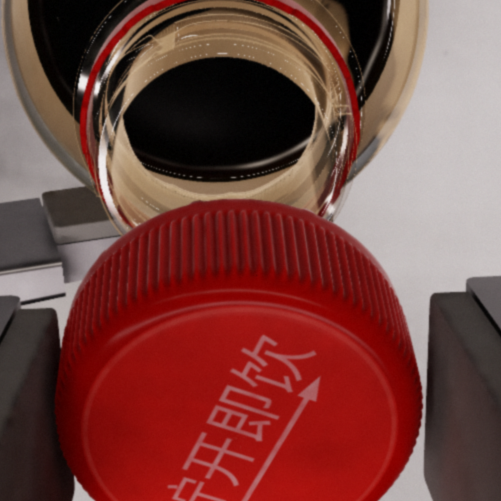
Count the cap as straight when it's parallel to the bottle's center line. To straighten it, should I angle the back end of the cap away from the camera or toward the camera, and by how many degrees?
Toward the camera, 6 degrees

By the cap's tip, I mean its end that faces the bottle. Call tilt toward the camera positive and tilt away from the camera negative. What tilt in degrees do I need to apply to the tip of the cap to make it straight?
-6°

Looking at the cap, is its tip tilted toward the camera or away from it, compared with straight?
toward

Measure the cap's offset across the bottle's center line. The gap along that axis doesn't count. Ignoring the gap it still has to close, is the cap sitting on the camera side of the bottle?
No

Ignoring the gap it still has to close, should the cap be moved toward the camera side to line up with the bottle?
Yes
